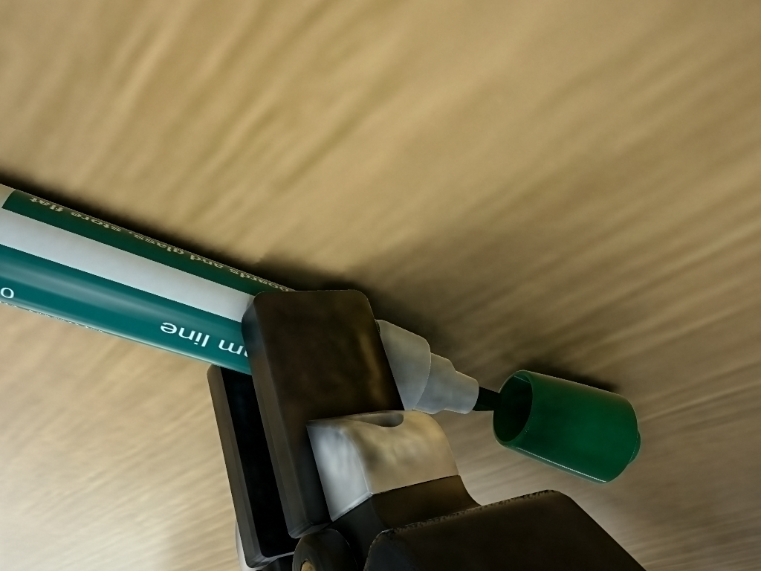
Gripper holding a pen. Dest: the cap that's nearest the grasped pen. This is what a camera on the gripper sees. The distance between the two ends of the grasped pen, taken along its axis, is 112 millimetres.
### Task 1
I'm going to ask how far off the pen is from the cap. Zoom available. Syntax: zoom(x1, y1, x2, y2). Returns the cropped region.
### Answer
zoom(390, 280, 620, 510)
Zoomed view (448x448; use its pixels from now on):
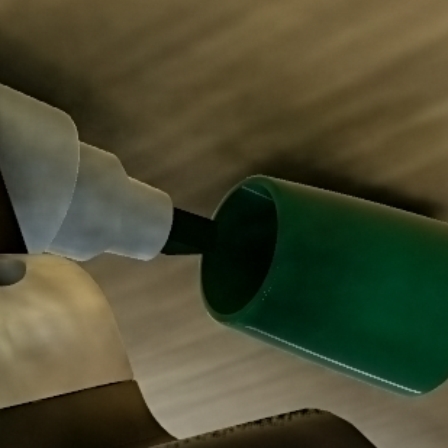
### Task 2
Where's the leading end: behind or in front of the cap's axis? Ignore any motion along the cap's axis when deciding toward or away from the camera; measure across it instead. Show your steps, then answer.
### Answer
Leading end at [208, 240], cap at [238, 248]
Gap along the axis ≈ 1.9 mm
Pushed straight in, it lands at [224, 245]
Its miss has a component of 14.6 px away from the viewer
Scale that way ≈ 4.94 px/mm
Offset = 14.6 / 4.94 = 3.0 mm
Answer: Behind
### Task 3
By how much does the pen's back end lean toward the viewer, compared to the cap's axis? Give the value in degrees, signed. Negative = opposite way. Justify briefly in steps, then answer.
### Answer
If it were straight, the pen would be seen about 61° from end-on
It's seen about 60° from end-on
Its back end leans 61 - 60 = 1° toward the viewer, so its leading end points away from the viewer
Answer: +1
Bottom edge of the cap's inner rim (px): [219, 313]
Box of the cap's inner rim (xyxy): [202, 184, 277, 314]
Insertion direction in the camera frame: [0.90, 0.33, 0.29]
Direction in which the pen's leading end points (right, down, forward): [0.89, 0.33, 0.32]
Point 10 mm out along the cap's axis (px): [153, 220]
